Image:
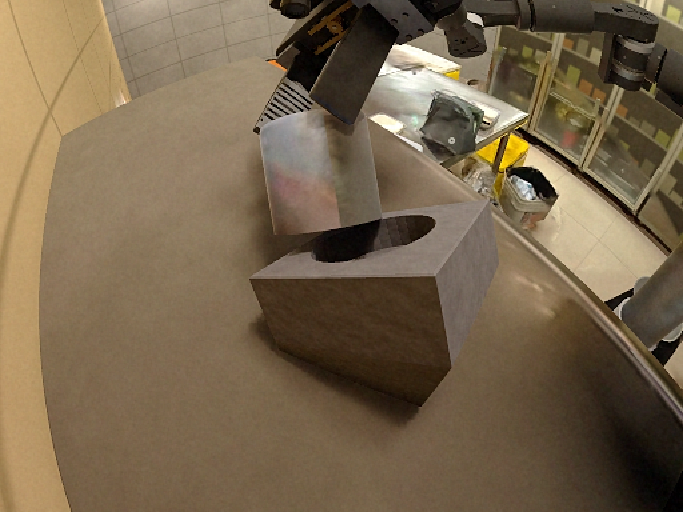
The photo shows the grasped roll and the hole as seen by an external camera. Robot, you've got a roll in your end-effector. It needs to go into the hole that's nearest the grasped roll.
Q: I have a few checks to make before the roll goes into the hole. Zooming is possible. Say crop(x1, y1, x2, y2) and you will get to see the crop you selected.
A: crop(190, 50, 480, 340)
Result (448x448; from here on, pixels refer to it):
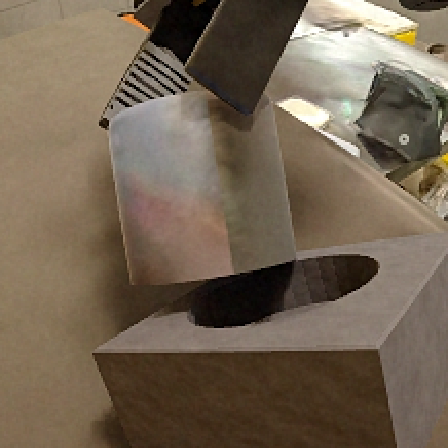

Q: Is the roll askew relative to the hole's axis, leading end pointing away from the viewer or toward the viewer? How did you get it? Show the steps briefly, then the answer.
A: If it were straight, the roll would be seen about 79° from end-on
It's seen about 85° from end-on
Its tail end leans 85 - 79 = 6° away from the viewer, so its leading end points toward the viewer
So: toward

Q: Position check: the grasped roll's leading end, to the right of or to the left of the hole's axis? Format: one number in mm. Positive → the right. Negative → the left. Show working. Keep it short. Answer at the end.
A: Leading end at [213, 268], hole at [282, 286]
Gap along the axis ≈ 5.2 mm
Pushed straight in, it lands at [218, 283]
Its miss has a component of 59.8 px to the left
Scale that way ≈ 3.22 px/mm
Offset = 59.8 / 3.22 = 18.6 mm
So: -18.6
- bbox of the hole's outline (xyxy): [187, 254, 379, 327]
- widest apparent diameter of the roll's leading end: 167 px
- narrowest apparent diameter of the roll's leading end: 15 px
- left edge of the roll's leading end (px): [132, 282]
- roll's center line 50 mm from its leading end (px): [190, 122]
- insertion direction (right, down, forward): [0.29, 0.92, 0.28]
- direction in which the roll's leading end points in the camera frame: [0.15, 0.97, 0.18]
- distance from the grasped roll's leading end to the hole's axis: 33.5 mm
